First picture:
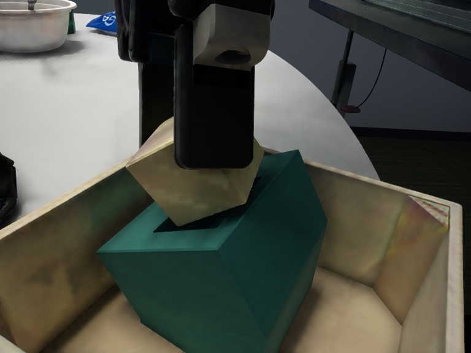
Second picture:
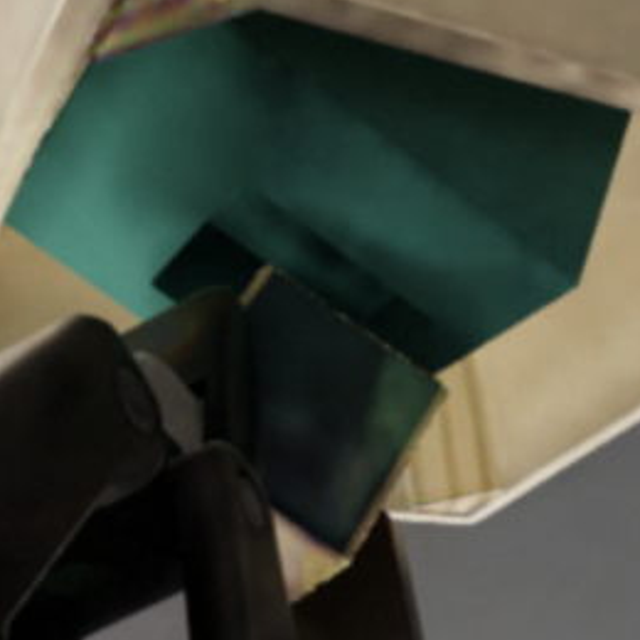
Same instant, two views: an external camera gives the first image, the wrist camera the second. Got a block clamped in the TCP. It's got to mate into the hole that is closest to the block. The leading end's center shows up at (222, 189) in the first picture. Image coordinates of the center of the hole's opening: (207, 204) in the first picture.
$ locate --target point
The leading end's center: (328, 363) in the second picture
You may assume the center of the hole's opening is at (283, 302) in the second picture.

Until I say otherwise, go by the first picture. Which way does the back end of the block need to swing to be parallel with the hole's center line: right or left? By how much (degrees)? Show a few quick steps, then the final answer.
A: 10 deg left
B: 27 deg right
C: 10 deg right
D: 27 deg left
Leading end at (222, 189)
10 mm back along its center line: (206, 167)
If it were straight, that would be at (210, 164)
The difference has a component of 5.1 px left
At about 2.95 px/mm, that's 5.1 / 2.95 = 1.7 mm
Its back end leans asin(1.7 / 10) = 10° that way, so its leading end points right
Final answer: C
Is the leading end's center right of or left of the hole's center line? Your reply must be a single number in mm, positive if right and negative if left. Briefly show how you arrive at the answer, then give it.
Leading end at (222, 189), hole at (207, 204)
Gap along the axis ≈ 4.8 mm
Pushed straight in, it lands at (228, 200)
Its miss has a component of 20.4 px right
Scale that way ≈ 2.78 px/mm
Offset = 20.4 / 2.78 = 7.3 mm
Final answer: 7.3
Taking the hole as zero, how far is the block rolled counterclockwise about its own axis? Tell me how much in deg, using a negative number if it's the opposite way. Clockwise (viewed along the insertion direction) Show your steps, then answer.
Across its leading end, its midline runs from (192, 201) to (257, 175)
Matched to the hole, that would run from (195, 196) to (254, 180)
So it's rolled about 11° counterclockwise
Final answer: 11
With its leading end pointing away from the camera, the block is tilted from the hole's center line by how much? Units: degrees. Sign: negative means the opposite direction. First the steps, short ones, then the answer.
If it were straight, the block would be seen about 71° from end-on
It's seen about 67° from end-on
Its back end leans 71 - 67 = 4° towards the camera, so its leading end points away from the camera
Final answer: 4
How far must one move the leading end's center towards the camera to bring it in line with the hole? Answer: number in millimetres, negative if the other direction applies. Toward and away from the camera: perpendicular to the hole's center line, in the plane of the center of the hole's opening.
-6.3
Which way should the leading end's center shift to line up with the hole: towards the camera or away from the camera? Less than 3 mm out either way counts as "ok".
away
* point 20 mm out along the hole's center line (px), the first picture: (182, 156)
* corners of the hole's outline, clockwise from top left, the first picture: (151, 232), (200, 186), (262, 176), (217, 228)
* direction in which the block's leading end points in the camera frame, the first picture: [0.55, 0.74, 0.38]
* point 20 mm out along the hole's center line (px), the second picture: (226, 410)
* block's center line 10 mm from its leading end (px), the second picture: (292, 418)
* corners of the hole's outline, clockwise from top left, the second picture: (243, 179), (436, 322), (317, 404), (148, 283)
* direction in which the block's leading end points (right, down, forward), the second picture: [0.52, -0.69, 0.50]
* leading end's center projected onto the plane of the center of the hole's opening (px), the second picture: (340, 338)
